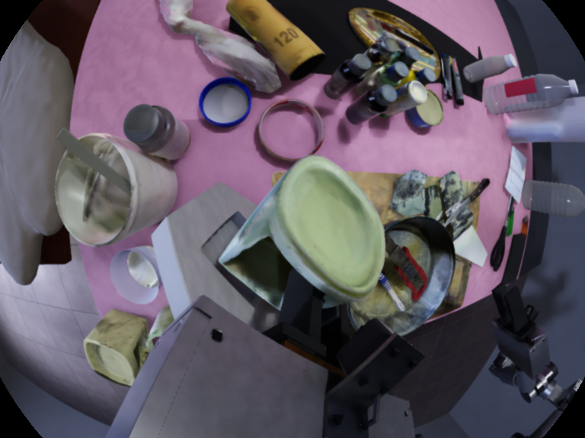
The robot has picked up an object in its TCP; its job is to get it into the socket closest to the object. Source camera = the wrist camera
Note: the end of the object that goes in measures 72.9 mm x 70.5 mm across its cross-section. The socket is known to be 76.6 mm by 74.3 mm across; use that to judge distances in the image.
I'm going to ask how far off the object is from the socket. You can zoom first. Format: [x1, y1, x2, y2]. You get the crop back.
[110, 138, 410, 438]
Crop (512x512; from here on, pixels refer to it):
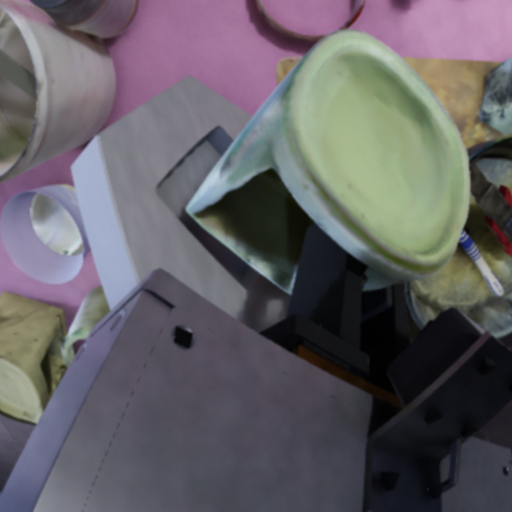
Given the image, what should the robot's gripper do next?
Tilt the object's tail end 17° to the far side, pivoting on its leading end. Roll it 5° clockwise, as seen from its tail end. Shift the object 10.9 mm toward the top of the picture and 7.6 mm to the far side. Then slide it straight in.
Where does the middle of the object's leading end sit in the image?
(270, 204)
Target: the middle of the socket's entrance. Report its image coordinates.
(232, 201)
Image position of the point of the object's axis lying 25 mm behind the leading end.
(298, 191)
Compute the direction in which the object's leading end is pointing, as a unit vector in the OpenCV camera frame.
[-0.58, 0.37, 0.72]
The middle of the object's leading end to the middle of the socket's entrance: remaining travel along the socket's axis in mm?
30.5 mm
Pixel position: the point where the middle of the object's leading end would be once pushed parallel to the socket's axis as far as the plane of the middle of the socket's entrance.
(232, 223)
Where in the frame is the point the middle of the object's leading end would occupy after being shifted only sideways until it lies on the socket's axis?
(269, 181)
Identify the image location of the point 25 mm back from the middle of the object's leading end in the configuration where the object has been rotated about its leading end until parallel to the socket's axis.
(307, 186)
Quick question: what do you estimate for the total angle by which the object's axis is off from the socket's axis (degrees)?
17
